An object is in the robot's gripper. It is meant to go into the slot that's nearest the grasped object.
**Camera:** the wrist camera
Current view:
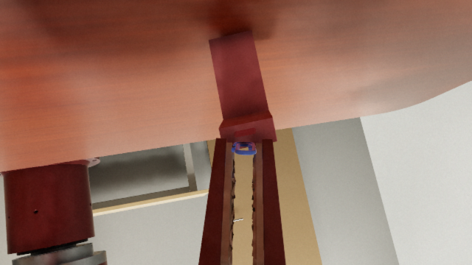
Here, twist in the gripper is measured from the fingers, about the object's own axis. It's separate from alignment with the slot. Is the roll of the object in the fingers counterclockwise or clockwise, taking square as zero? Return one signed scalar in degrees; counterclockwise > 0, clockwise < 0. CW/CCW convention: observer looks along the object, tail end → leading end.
-1
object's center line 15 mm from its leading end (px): [243, 147]
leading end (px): [244, 143]
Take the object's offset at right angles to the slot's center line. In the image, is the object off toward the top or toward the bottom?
Bottom
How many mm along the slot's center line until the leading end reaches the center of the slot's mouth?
Unclear from nearly end-on: roughly 0 to 8 mm. A look from the side would settle it.
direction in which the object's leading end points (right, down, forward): [0.03, -0.07, 1.00]
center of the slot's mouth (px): [244, 132]
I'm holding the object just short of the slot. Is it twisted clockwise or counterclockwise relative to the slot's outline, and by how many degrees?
Clockwise, 13 degrees.
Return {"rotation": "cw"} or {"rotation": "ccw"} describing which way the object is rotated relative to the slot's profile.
{"rotation": "cw"}
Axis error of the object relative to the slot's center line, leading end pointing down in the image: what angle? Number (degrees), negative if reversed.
6
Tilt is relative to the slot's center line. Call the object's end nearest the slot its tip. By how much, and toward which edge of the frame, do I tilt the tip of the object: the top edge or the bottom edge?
6° toward the top edge
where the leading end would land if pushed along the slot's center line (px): [244, 141]
